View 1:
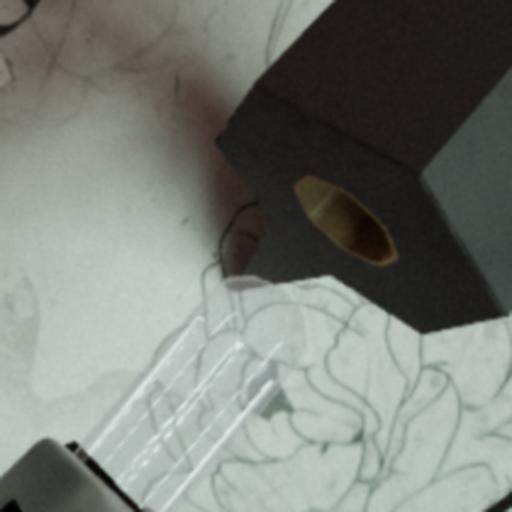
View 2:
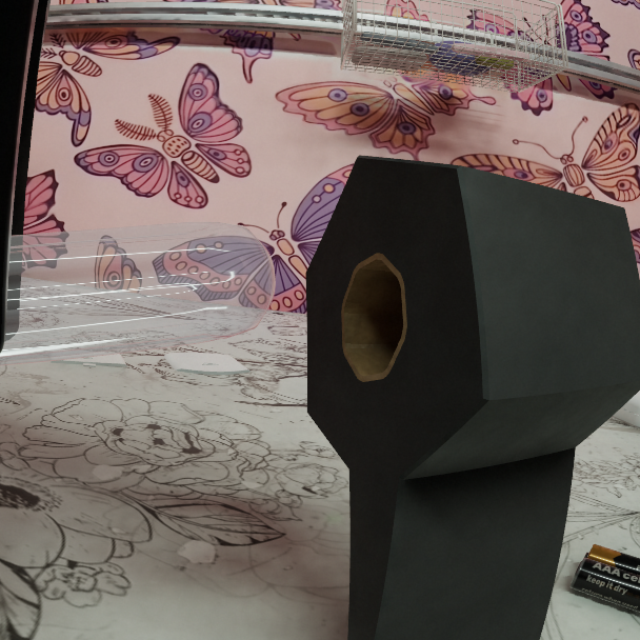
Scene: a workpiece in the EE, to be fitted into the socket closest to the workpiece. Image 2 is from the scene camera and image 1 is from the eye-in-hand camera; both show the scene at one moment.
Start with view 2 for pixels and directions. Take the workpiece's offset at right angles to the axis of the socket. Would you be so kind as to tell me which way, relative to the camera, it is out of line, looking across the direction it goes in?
Away from the camera

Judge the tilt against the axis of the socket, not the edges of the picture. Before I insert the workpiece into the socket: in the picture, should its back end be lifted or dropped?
Lifted

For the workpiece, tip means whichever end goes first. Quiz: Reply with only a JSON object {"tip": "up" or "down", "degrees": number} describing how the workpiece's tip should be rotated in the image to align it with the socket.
{"tip": "down", "degrees": 11}

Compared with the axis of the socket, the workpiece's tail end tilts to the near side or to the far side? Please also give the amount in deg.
near side, 5 degrees

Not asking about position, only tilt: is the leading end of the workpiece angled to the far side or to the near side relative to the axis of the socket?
far side
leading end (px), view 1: (283, 292)
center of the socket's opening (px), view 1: (344, 222)
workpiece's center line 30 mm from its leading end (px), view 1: (160, 438)
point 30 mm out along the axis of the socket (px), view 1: (231, 351)
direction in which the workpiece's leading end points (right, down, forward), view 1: [0.65, -0.75, 0.08]
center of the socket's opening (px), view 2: (370, 318)
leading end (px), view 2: (266, 275)
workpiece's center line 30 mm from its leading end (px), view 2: (76, 295)
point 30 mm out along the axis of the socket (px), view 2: (196, 307)
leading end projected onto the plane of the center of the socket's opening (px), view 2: (366, 283)
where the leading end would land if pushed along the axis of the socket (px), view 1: (354, 211)
